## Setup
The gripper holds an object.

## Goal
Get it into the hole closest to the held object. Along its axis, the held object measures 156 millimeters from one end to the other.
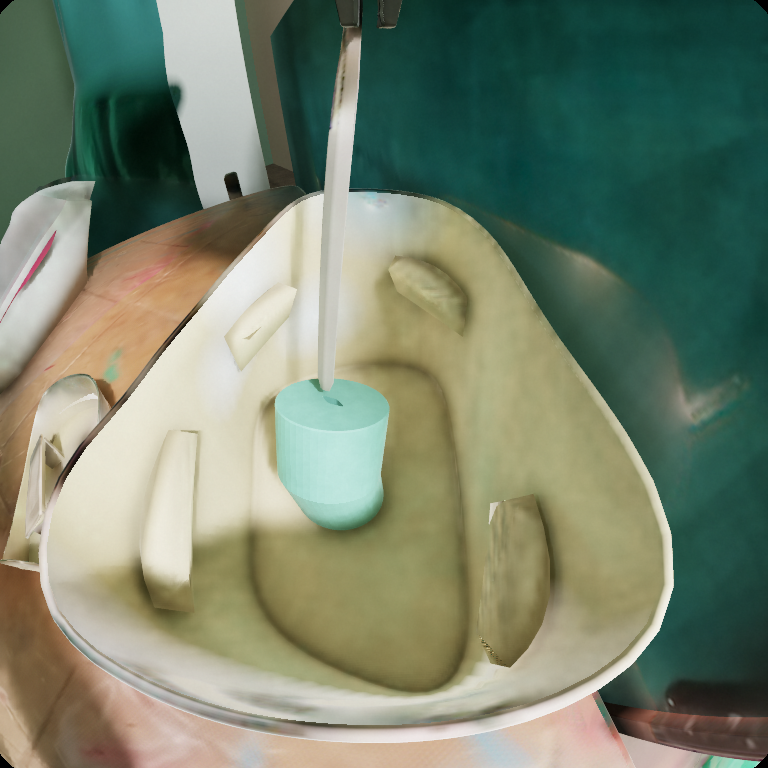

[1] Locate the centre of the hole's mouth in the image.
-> (332, 401)
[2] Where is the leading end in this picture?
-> (324, 389)
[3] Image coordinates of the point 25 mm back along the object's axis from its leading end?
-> (326, 331)
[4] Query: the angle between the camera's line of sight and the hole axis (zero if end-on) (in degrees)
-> 63 deg
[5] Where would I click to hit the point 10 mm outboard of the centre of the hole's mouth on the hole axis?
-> (333, 377)
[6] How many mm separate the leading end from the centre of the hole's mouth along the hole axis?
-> 4.2 mm
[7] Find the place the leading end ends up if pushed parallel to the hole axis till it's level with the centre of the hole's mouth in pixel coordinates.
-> (324, 398)
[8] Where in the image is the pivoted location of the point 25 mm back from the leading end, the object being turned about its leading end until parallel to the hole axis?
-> (328, 328)
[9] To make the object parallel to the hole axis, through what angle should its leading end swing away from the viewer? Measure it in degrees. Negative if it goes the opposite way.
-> -8
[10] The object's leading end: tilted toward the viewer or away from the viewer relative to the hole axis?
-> Away
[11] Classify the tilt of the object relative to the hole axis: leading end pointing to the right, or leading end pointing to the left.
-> Right
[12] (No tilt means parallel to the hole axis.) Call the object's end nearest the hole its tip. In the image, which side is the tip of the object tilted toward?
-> Right
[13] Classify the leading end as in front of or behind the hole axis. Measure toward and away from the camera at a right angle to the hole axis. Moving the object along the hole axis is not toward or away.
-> Behind
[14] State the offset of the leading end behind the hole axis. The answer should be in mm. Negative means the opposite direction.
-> 1.5
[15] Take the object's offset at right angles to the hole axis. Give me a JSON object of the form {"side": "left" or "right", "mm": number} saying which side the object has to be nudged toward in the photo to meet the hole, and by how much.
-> {"side": "right", "mm": 3.2}
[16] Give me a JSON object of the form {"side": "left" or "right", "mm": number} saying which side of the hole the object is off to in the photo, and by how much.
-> {"side": "left", "mm": 3.2}
